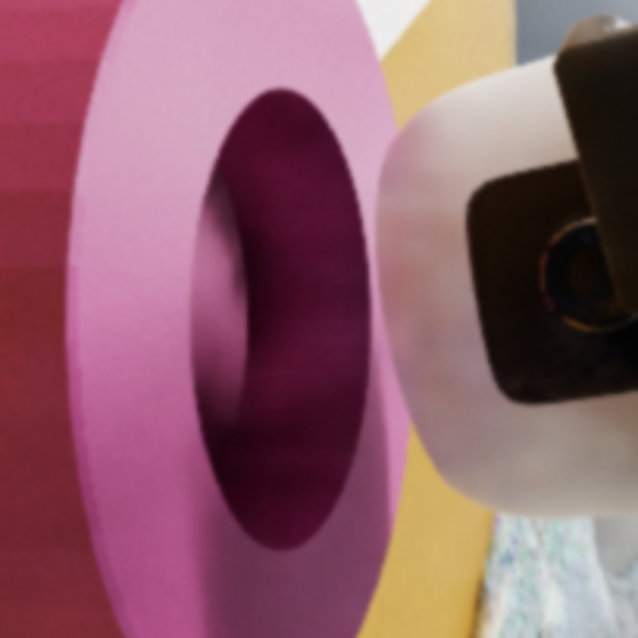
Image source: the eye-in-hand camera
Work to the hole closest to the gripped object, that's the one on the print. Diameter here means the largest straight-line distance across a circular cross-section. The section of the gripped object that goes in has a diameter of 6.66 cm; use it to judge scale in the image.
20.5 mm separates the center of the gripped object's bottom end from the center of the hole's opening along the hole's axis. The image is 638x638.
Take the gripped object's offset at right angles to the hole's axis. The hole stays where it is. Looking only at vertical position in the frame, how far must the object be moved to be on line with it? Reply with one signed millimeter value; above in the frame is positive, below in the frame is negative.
-0.9 mm
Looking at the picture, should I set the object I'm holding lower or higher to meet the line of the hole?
lower
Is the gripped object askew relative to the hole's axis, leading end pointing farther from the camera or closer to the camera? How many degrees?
1 deg farther
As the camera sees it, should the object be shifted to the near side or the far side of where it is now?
the near side
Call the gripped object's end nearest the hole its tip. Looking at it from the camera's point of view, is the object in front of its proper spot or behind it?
behind
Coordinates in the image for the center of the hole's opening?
(295, 320)
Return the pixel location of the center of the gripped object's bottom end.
(439, 314)
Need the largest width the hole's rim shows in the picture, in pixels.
463
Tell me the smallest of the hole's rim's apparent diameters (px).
181
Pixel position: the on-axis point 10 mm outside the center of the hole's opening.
(360, 320)
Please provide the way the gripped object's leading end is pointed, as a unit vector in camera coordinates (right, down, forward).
[-0.97, 0.17, 0.19]
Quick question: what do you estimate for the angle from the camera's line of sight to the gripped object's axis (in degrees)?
73
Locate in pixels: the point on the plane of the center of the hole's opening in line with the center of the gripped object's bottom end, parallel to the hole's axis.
(309, 314)
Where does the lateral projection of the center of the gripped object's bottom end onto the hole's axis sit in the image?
(428, 320)
